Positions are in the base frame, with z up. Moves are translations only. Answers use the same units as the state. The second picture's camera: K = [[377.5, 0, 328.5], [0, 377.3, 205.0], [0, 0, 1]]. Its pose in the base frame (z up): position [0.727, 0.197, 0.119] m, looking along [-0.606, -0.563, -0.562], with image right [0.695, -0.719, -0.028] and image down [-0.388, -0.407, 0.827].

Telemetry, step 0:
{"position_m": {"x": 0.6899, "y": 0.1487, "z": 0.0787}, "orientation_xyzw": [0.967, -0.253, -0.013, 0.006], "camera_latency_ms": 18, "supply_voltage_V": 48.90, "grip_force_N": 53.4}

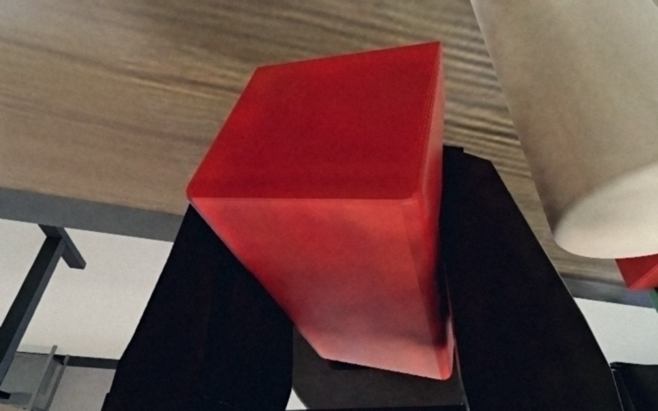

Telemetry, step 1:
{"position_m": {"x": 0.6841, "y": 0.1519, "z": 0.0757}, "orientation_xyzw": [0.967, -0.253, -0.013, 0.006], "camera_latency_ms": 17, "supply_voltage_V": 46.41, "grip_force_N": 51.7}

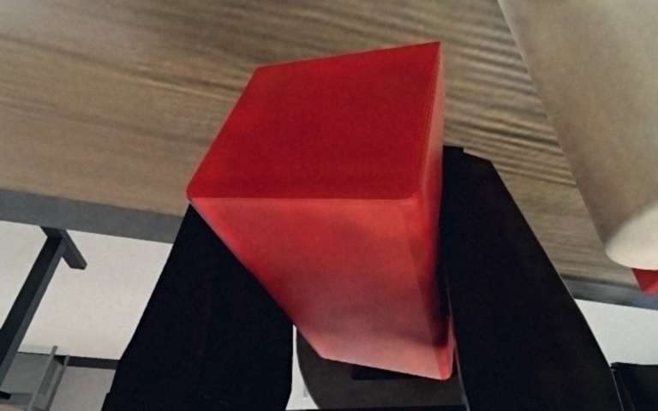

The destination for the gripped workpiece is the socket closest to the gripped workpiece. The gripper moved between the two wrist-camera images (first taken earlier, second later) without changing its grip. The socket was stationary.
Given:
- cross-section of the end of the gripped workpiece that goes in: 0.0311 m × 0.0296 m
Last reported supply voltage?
46.41 V
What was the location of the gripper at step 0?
{"x": 0.6899, "y": 0.1487, "z": 0.0787}
